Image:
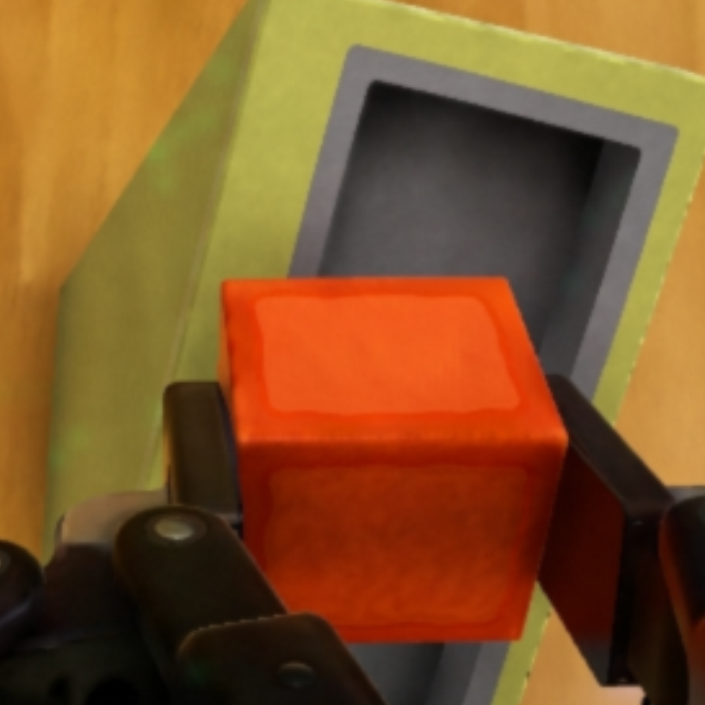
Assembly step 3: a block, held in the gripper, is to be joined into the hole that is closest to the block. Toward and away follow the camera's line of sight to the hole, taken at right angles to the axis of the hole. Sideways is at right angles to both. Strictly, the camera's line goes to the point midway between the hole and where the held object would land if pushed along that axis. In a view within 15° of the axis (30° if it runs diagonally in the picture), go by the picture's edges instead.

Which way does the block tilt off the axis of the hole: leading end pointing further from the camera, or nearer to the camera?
Nearer

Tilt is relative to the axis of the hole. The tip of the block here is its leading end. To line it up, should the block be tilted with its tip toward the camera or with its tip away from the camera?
Tilt it 24° with its tip away from the camera.

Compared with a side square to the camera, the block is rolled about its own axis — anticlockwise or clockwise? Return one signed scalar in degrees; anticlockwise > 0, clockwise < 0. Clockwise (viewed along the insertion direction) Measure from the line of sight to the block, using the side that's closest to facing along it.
-14

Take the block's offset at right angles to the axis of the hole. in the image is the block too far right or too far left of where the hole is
too far left

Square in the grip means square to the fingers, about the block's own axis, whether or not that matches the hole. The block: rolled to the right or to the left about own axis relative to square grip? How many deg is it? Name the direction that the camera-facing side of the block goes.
1° left

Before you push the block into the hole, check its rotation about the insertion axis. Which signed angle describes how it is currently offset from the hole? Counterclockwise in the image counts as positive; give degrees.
+13°

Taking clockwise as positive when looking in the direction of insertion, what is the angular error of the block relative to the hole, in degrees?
-13°

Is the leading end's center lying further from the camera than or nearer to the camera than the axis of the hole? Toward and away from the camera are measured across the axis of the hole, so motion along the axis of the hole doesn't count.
Further
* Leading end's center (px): (351, 380)
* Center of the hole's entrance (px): (467, 246)
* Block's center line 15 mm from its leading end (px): (369, 463)
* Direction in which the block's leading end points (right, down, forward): [-0.02, -0.60, 0.80]
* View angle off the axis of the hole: 18°
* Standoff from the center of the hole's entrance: 22 mm
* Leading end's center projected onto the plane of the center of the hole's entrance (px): (337, 331)
